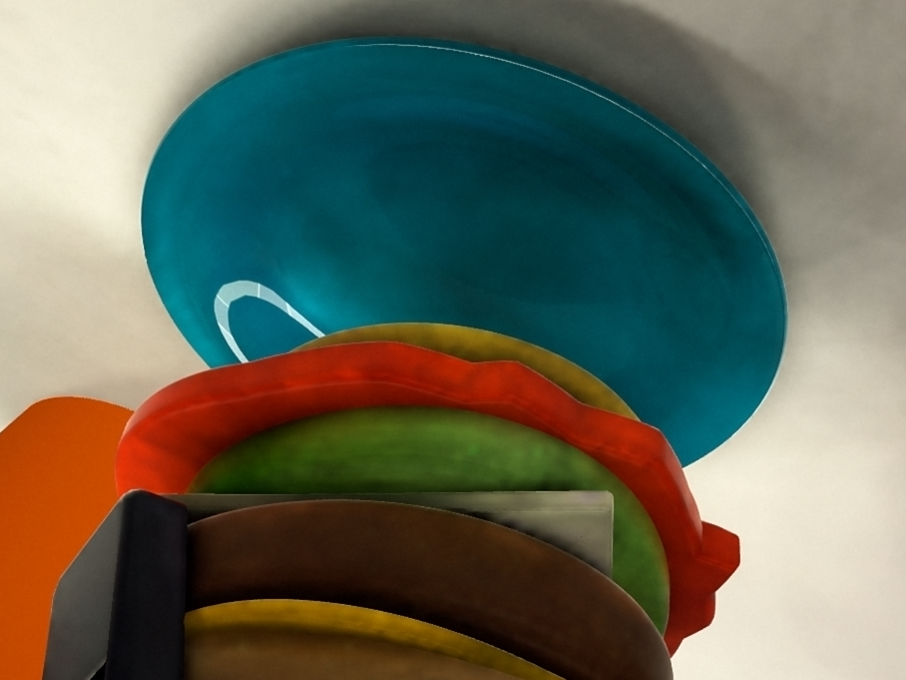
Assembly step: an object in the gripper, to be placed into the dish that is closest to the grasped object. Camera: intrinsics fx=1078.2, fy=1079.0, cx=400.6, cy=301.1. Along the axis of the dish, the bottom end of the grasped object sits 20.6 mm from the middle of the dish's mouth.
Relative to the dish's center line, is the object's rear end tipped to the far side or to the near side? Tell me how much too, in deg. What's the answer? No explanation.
near side, 1°
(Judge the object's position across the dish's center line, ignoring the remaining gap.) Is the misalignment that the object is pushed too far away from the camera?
Yes
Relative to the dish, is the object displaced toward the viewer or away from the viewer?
Away from the viewer
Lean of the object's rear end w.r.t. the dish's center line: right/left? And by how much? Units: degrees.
right, 5°
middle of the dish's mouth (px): [444, 316]
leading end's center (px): [443, 450]
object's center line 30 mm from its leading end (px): [410, 646]
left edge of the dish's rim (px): [166, 235]
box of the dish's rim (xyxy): [167, 75, 752, 485]
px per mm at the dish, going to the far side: 4.2
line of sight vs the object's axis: 56°
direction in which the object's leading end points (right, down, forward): [0.17, -0.73, 0.66]
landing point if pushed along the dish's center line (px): [472, 345]
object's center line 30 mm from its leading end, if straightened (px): [389, 642]
